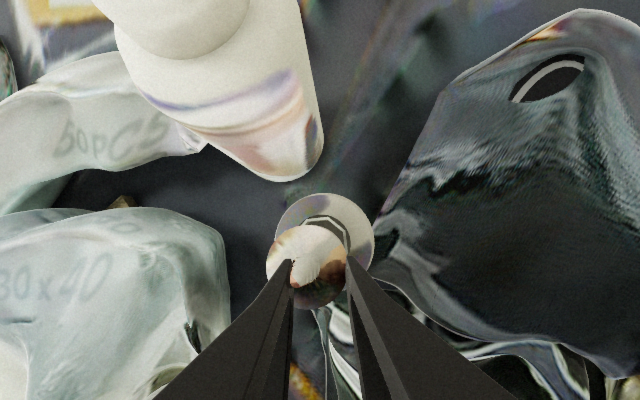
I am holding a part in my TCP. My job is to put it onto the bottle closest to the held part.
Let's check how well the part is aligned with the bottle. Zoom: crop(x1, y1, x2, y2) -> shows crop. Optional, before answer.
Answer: crop(250, 200, 410, 360)
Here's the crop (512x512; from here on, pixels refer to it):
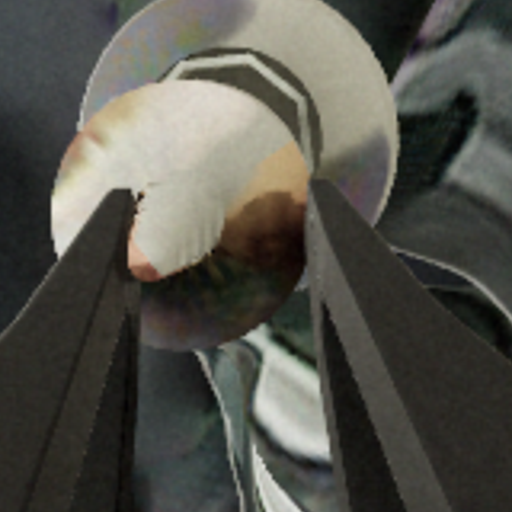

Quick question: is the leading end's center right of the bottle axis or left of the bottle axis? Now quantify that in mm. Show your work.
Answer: Leading end at [191, 199], bottle at [223, 143]
Gap along the axis ≈ 12.3 mm
Pushed straight on, it lands at [200, 190]
Its miss has a component of 23.1 px left
Scale that way ≈ 5.84 px/mm
Offset = 23.1 / 5.84 = 4.0 mm
Answer: 4.0 mm left

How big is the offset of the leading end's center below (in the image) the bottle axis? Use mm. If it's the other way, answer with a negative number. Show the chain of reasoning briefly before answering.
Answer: Leading end at [191, 199], bottle at [223, 143]
Gap along the axis ≈ 12.3 mm
Pushed straight on, it lands at [200, 190]
Its miss has a component of 47.5 px down in the image
Scale that way ≈ 5.97 px/mm
Offset = 47.5 / 5.97 = 8.0 mm
Answer: +8.0
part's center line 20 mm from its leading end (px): [175, 223]
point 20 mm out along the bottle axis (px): [212, 150]
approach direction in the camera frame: [0.08, 0.12, 0.99]
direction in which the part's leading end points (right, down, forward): [0.07, 0.09, 0.99]
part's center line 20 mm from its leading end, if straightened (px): [173, 218]
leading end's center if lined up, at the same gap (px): [217, 147]
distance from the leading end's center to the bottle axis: 8.9 mm
